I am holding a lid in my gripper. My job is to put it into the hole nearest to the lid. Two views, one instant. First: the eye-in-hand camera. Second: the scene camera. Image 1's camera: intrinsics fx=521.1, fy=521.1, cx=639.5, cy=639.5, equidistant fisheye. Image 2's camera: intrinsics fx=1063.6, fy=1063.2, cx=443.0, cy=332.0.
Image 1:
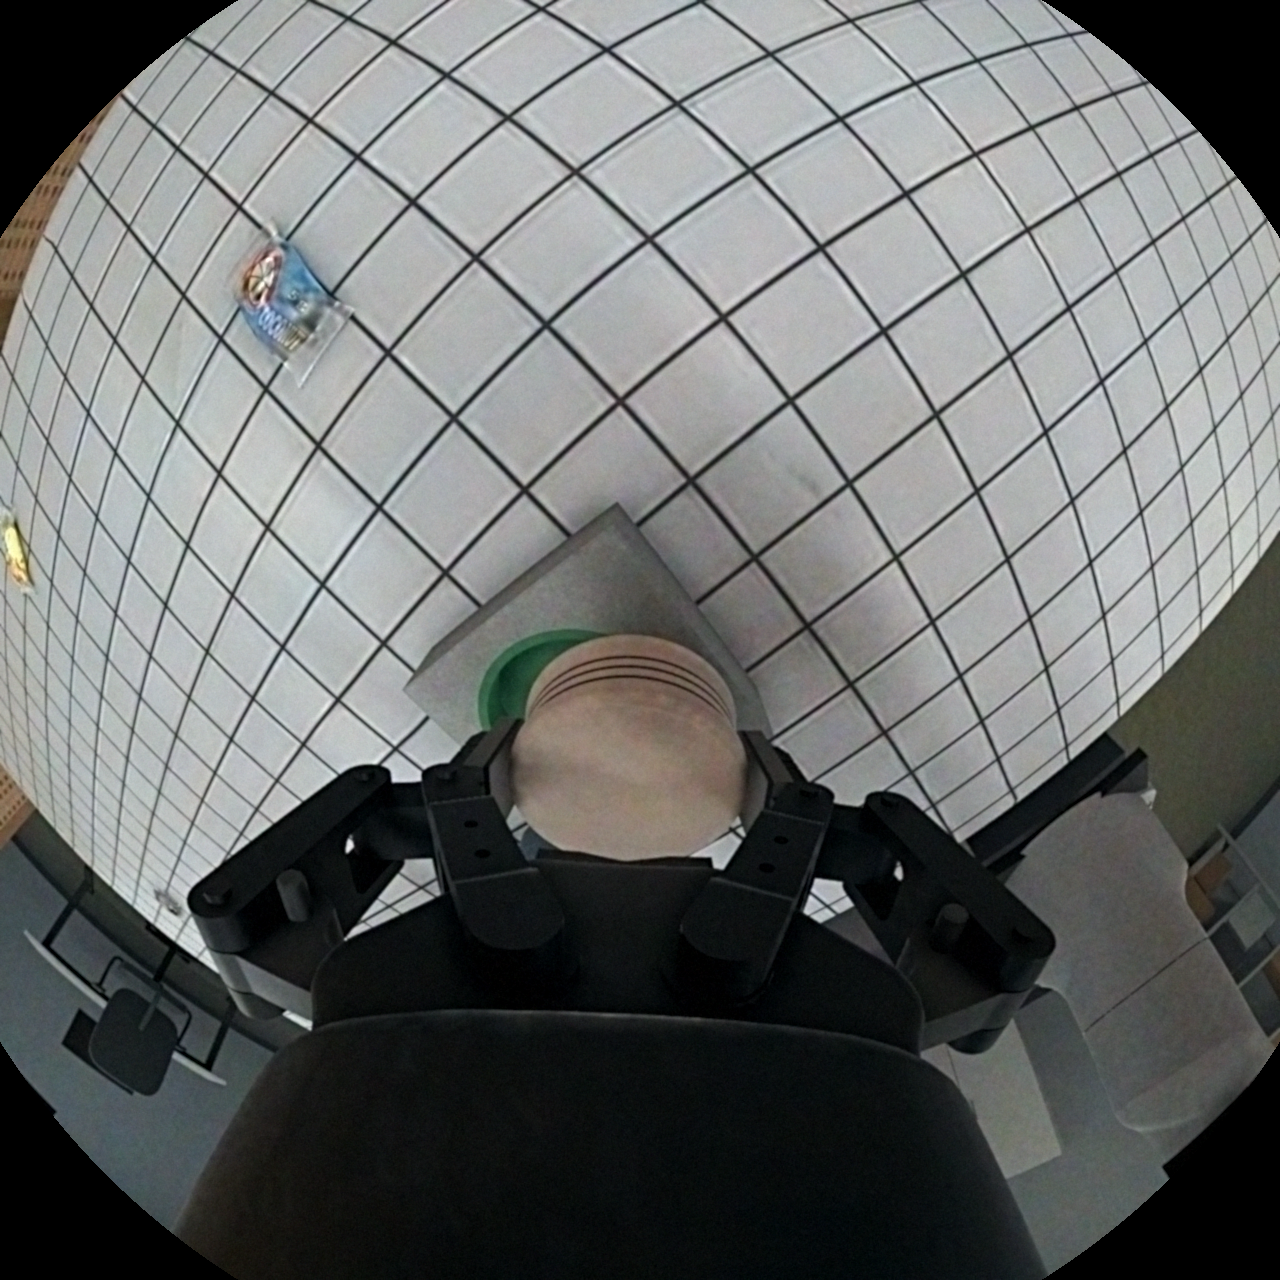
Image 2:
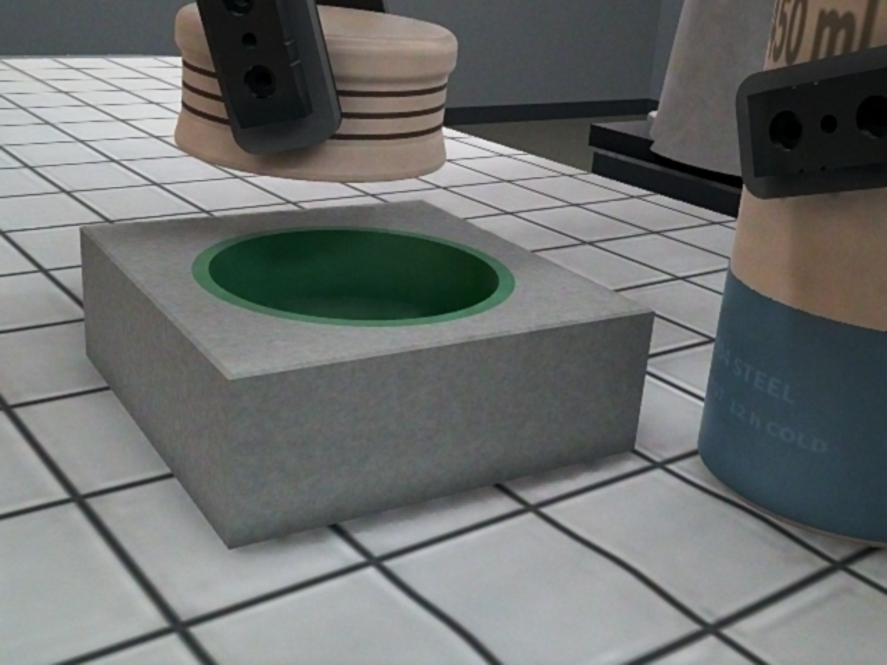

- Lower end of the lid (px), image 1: [630, 726]
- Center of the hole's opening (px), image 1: [576, 720]
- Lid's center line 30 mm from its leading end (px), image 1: [627, 796]
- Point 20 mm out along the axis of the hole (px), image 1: [570, 756]
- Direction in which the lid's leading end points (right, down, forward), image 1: [0.01, -0.49, 0.87]
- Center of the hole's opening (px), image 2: [355, 269]
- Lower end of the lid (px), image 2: [312, 148]
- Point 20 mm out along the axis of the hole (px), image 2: [359, 184]
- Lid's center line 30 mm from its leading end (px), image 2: [319, 20]
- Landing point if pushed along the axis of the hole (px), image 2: [309, 240]
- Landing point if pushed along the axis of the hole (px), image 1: [631, 686]
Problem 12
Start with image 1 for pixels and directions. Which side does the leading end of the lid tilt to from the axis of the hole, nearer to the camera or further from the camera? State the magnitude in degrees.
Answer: Nearer, 2 degrees
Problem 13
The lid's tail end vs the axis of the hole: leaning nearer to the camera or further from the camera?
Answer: Further
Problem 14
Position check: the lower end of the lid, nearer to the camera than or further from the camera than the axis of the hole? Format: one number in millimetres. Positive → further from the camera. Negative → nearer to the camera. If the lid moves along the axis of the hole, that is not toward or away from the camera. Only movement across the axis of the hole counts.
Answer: -17.2
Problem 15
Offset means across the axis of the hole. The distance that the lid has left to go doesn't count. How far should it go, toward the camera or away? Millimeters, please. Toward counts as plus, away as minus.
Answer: -17.2 mm
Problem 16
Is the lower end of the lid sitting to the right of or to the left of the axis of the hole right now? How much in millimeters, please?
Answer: Right, 18.1 mm
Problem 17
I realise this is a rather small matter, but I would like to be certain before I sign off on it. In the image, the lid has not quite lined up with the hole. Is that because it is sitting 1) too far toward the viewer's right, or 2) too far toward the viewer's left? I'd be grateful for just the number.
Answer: 1
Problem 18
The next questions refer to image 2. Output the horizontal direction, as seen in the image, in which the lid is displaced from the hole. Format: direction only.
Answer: left
